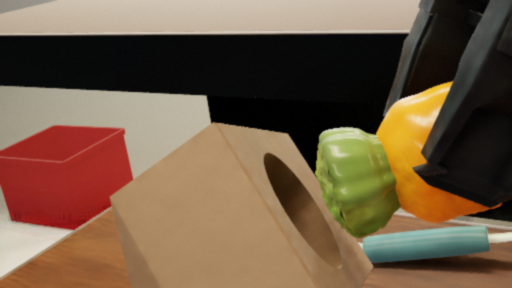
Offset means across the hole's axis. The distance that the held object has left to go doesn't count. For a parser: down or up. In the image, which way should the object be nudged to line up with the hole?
down

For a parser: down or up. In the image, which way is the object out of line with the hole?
up

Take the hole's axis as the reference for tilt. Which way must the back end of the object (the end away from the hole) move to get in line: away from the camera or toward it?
Toward it

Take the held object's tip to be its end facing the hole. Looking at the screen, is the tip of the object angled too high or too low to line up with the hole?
Too high

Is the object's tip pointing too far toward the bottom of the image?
No

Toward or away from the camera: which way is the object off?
Away from the camera

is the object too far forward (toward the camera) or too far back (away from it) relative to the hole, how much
too far back, 4 mm

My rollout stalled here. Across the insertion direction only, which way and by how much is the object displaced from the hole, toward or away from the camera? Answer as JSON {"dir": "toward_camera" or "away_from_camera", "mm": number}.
{"dir": "away_from_camera", "mm": 4}
